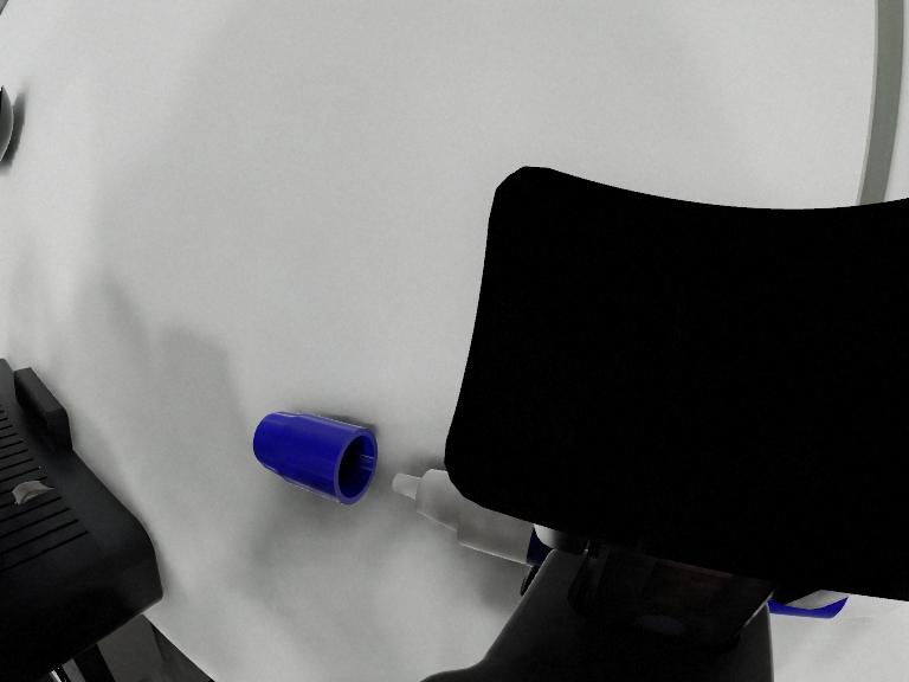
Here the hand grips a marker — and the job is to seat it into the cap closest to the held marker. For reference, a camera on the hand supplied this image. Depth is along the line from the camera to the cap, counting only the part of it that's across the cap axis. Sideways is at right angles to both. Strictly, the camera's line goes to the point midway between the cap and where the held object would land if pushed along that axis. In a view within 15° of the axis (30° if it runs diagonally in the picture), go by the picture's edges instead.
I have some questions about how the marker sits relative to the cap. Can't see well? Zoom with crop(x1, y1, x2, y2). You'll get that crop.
crop(320, 330, 590, 600)
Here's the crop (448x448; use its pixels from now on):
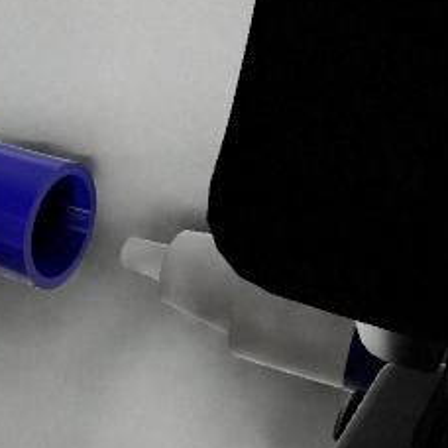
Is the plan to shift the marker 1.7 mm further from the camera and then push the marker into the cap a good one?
Not yet. That move goes the wrong way. Swing the marker's back end 2 degrees toward the top of the picture, pivoting on its leading end. Shift the marker 1.7 mm nearer to the camera. Then push it straight in.
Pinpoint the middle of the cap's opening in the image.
(62, 226)
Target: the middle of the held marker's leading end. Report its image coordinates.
(128, 251)
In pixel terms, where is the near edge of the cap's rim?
(35, 217)
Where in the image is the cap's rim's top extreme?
(77, 175)
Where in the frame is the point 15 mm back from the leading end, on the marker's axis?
(231, 283)
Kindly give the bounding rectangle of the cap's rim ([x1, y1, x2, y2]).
[31, 174, 90, 278]
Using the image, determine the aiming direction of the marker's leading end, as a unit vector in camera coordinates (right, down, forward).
[-0.91, -0.17, 0.37]
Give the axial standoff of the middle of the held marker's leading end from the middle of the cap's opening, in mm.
9.8
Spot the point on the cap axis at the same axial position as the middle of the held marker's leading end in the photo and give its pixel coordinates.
(124, 245)
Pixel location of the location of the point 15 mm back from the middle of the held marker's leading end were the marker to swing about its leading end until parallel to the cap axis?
(232, 279)
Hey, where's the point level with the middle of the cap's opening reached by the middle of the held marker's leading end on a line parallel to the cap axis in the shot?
(66, 232)
